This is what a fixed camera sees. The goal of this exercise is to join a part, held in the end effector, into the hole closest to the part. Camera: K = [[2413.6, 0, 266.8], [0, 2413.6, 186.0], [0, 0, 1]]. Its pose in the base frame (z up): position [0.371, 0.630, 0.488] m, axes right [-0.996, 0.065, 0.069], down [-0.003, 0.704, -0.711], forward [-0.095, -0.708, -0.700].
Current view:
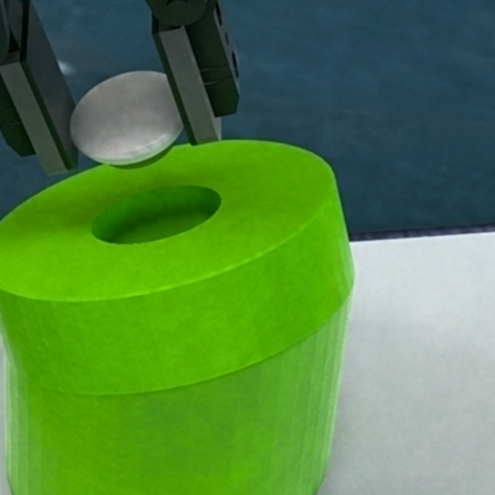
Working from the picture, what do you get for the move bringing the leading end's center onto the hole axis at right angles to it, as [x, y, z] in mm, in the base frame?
[0.3, -0.4, -0.3]
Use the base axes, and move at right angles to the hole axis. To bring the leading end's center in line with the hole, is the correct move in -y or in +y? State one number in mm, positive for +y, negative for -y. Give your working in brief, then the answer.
Move right ≈ -0.3 mm, along [-0.97, -0.14, 0.21]
Move away from the camera ≈ 0.5 mm, along [0.05, -0.91, -0.41]
y: -0.3 × -0.14 + 0.5 × -0.91 = -0.4 mm
Answer: -0.4
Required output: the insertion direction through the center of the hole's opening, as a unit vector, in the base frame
[-0.25, 0.38, -0.89]
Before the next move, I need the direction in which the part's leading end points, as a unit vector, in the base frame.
[-0.30, 0.01, -0.95]
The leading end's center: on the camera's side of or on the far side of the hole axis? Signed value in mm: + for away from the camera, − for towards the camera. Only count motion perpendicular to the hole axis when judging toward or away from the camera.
-0.5
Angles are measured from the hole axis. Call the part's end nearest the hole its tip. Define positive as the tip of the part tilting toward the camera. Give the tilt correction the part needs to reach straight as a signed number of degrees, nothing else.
22
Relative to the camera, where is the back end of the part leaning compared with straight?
Toward the camera
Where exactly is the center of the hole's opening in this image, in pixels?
(155, 214)
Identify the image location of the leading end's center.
(138, 139)
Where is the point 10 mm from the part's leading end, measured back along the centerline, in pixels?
(126, 109)
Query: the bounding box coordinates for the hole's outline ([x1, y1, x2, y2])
[90, 185, 221, 244]
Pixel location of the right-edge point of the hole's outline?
(220, 197)
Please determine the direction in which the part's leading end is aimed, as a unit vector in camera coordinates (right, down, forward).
[0.24, 0.68, 0.69]
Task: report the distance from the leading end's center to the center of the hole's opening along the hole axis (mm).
19.5 mm
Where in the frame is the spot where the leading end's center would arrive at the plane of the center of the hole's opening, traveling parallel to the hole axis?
(157, 214)
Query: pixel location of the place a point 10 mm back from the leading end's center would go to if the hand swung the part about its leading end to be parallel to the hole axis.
(128, 100)
